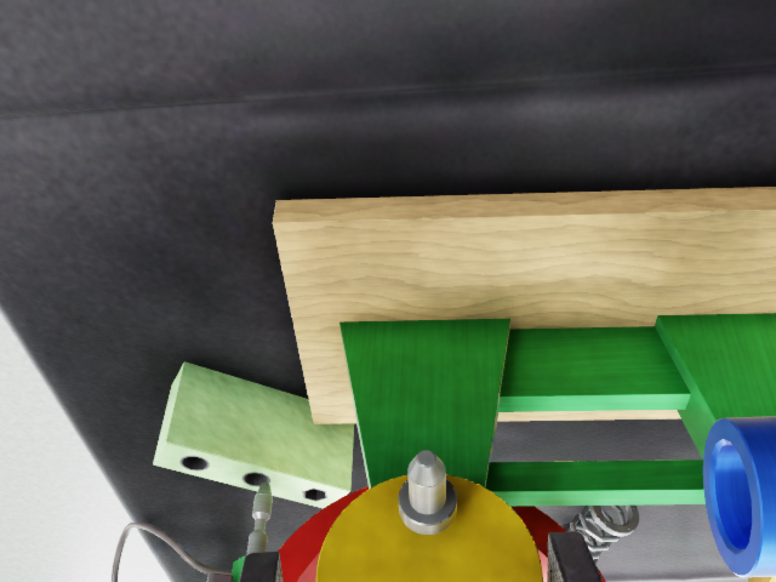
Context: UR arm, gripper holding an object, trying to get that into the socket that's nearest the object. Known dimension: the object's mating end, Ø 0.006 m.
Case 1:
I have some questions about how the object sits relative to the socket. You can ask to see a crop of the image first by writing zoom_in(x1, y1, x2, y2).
zoom_in(200, 442, 340, 582)
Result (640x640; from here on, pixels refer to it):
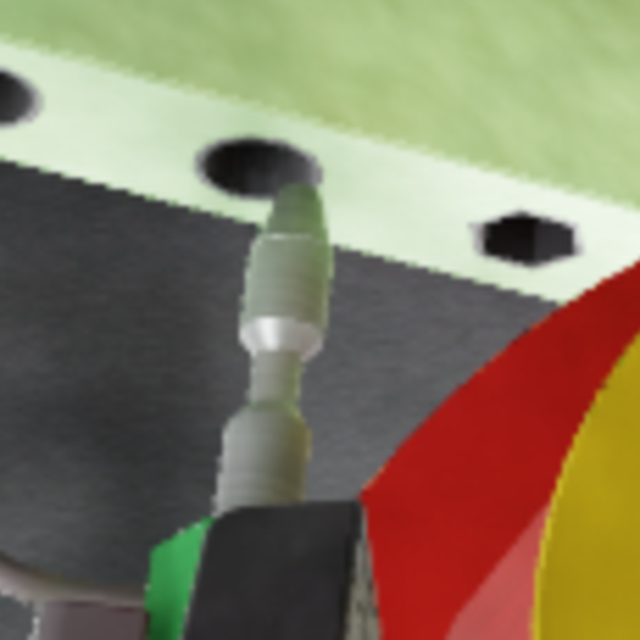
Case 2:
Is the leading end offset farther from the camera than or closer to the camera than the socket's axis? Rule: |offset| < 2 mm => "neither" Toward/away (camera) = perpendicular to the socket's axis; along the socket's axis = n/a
neither
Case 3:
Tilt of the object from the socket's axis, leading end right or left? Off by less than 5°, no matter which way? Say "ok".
ok
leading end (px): [300, 191]
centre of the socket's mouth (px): [258, 169]
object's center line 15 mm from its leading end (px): [275, 380]
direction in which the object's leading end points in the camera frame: [0.02, -0.74, 0.67]
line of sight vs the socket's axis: 61°
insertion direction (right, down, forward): [0.02, -0.73, 0.68]
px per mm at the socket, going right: 13.6
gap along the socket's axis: 1.8 mm
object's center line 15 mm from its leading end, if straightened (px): [275, 379]
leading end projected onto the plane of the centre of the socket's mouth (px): [303, 169]
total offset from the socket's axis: 3.4 mm
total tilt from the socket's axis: 0°
